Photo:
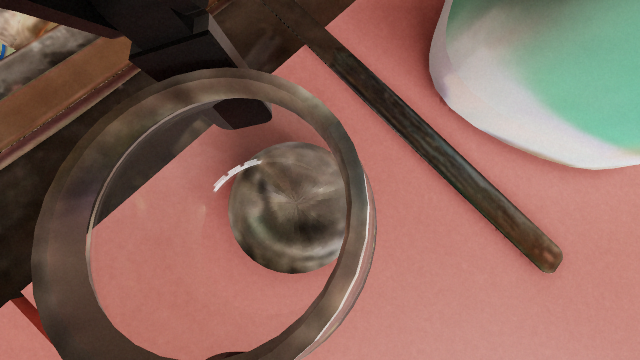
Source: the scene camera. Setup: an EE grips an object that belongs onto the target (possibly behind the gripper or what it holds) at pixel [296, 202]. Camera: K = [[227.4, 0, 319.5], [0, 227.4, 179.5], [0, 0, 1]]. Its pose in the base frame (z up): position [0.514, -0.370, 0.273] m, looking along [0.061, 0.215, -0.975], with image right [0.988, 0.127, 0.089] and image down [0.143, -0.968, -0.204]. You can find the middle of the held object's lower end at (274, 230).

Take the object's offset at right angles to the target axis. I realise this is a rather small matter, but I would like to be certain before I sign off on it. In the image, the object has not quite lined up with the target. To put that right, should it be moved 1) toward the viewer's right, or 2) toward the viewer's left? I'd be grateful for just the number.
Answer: 1
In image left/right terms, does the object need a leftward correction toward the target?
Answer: No
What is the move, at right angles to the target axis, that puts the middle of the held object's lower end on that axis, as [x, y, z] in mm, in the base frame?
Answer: [7.8, 15.1, 0.0]
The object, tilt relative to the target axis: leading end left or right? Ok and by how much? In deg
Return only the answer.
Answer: 7° right
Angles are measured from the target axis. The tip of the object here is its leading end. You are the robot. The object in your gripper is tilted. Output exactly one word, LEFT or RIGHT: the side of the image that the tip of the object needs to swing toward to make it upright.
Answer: LEFT
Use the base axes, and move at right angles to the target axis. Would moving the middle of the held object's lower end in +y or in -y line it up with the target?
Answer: +y
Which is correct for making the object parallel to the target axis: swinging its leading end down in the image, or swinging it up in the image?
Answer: Up
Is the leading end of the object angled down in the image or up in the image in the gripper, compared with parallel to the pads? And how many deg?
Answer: 1° down
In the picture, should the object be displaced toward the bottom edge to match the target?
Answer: No
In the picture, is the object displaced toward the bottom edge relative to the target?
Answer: Yes
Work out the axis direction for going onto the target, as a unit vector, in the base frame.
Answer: [0.00, 0.00, -1.00]
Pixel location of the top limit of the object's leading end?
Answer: (279, 159)
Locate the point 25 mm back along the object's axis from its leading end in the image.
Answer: (258, 223)
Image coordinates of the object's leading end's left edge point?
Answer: (198, 231)
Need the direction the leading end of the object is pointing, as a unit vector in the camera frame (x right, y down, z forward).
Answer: [0.04, 0.31, 0.95]
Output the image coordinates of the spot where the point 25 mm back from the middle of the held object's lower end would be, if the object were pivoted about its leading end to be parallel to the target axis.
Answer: (267, 231)
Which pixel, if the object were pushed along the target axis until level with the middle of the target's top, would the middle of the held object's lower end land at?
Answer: (276, 230)
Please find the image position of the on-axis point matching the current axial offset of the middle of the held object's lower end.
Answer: (296, 200)
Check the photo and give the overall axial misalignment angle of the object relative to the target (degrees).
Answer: 10
